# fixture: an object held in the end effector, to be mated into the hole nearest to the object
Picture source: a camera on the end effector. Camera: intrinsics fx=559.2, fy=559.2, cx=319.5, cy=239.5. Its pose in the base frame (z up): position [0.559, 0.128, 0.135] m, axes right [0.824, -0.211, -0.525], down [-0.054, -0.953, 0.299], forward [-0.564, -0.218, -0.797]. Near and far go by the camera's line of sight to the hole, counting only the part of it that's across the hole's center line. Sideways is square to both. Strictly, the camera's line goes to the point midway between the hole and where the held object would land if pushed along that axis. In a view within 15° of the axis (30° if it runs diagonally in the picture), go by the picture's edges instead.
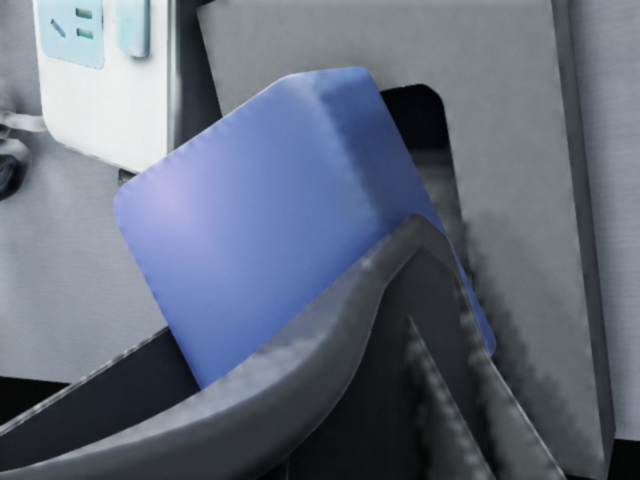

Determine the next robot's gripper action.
Swing the object's tail end 5 degrees away from the camera, pivoting on its leading end. Turn it 16 degrees clockwise, as seen from its tail end. Shift the object 6 mm away from the camera. Then slide it straight in.

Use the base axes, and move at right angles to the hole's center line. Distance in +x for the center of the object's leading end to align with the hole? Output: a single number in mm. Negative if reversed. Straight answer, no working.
-5

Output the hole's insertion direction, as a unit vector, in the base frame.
[0.00, 0.00, -1.00]

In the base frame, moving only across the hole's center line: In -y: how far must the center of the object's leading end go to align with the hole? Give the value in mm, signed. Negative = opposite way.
+2

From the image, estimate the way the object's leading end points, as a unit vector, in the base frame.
[-0.09, -0.01, -1.00]

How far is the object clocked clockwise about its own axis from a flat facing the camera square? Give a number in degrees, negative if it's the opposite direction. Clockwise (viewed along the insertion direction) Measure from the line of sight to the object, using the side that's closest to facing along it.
+10

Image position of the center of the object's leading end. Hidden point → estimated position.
(337, 247)

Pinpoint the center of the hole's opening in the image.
(364, 230)

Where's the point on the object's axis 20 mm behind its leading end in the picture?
(300, 272)

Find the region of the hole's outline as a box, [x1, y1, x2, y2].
[256, 77, 484, 353]

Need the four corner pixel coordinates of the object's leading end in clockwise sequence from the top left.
(198, 160), (366, 55), (503, 350), (315, 397)

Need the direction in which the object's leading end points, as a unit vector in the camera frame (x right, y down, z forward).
[0.45, -0.28, 0.85]

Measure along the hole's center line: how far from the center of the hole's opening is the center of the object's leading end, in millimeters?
23 mm

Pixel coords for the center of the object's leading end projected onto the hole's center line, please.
(322, 255)

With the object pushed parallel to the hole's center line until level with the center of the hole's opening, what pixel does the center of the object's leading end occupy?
(378, 221)

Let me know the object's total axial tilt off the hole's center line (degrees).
5
